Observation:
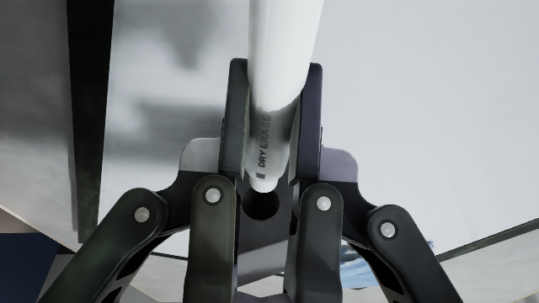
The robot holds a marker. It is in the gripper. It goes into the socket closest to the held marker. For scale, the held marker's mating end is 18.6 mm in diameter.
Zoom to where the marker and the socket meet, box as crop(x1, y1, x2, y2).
crop(180, 60, 350, 230)
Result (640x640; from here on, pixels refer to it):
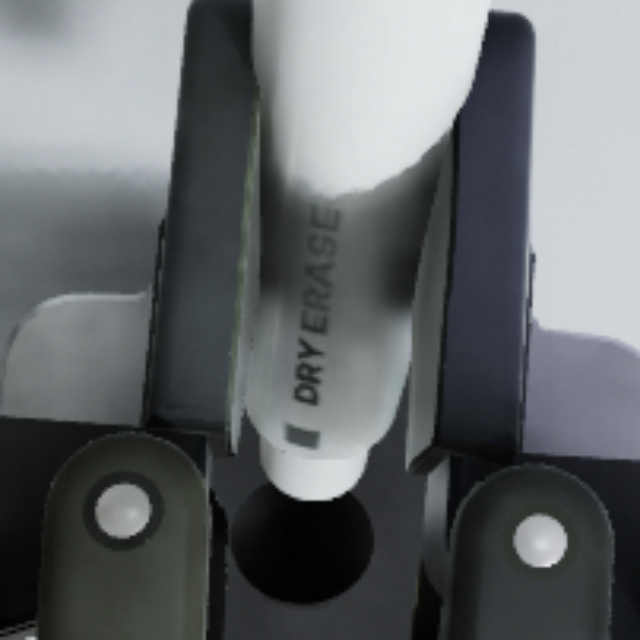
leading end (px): (312, 458)
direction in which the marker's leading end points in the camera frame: [-0.08, 0.59, 0.80]
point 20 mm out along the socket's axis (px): (308, 465)
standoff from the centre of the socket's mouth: 25.1 mm
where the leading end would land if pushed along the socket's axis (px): (304, 549)
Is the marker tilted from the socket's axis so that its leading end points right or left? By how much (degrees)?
left, 1°
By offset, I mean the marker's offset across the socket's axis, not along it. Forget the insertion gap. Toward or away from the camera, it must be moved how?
Away from the camera
